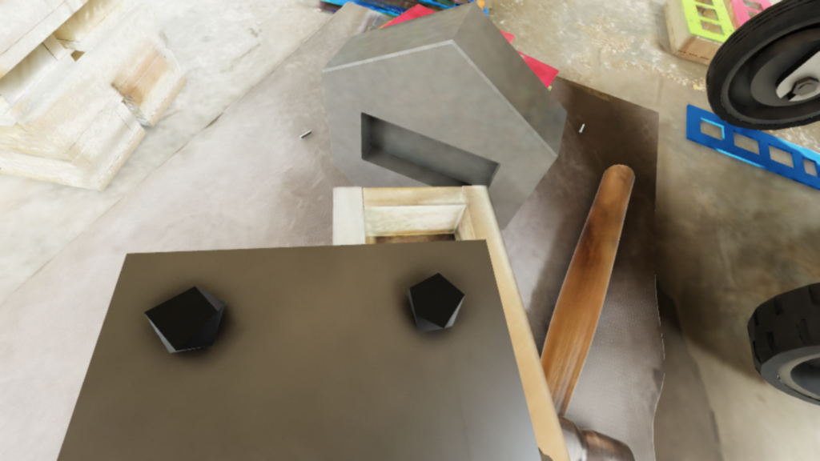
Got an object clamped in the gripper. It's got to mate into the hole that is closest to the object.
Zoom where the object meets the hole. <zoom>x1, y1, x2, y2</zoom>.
<zoom>300, 80, 590, 370</zoom>
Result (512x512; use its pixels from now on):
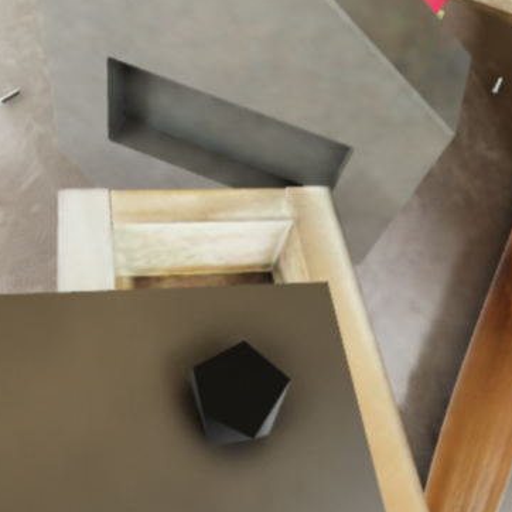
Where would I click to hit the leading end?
(192, 222)
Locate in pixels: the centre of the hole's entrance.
(219, 143)
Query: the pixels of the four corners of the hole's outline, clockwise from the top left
(106, 56), (355, 148), (317, 220), (108, 139)
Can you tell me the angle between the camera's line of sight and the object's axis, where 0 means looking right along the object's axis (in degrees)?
54.4°
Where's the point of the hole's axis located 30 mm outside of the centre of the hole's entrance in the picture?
(188, 205)
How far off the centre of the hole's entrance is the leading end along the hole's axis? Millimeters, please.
36 mm
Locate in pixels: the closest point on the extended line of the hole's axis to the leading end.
(181, 220)
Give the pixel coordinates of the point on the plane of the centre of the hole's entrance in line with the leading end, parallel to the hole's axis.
(229, 145)
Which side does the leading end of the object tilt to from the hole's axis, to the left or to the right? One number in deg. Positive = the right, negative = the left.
-26.8
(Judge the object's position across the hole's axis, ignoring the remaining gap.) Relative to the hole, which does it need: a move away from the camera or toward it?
away
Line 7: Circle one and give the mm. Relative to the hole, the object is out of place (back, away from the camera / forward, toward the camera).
Forward, toward the camera, 1 mm
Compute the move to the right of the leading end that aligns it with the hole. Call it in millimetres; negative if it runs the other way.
-4
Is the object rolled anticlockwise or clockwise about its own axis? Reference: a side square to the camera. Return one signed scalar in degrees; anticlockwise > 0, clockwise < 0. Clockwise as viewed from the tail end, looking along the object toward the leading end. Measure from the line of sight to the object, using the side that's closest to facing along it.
-11.7
